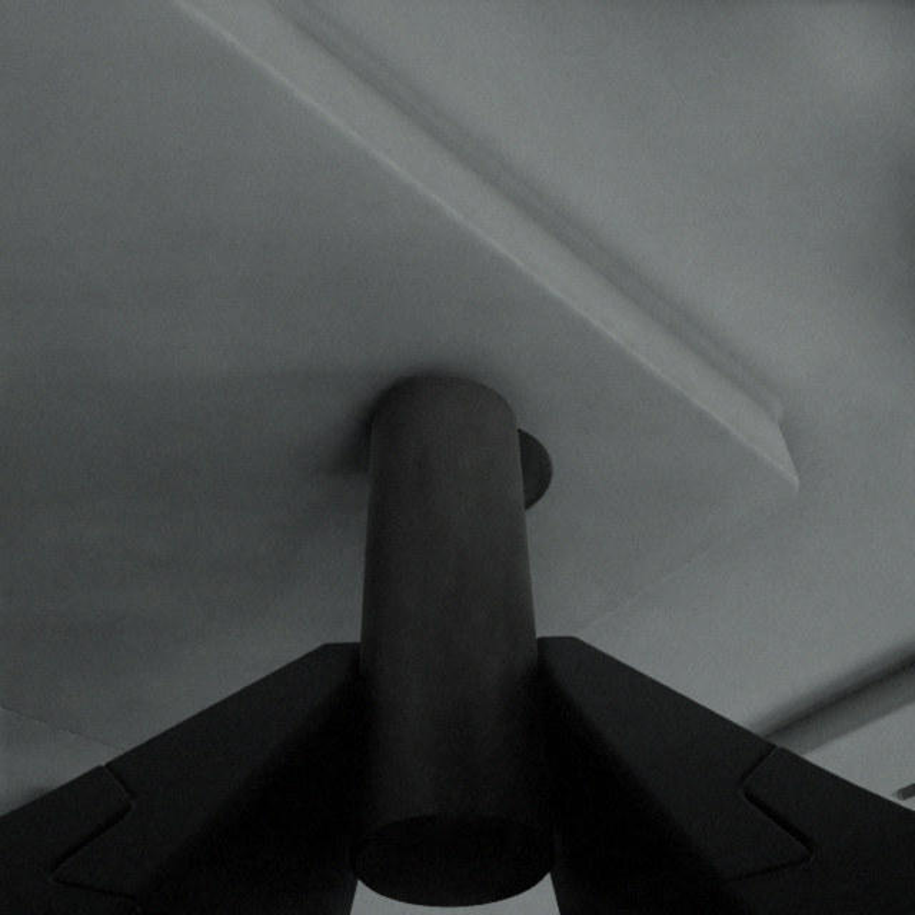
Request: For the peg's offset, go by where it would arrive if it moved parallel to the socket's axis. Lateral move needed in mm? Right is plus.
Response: 3.7 mm
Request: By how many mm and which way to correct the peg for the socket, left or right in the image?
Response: 3.7 mm right
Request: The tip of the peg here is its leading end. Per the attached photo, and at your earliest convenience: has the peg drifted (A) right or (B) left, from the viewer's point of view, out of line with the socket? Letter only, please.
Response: B
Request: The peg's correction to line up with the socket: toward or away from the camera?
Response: Away
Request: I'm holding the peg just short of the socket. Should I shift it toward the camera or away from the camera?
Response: I should shift it away from the camera.
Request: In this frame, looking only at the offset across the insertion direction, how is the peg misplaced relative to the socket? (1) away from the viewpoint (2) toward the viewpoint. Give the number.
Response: 2
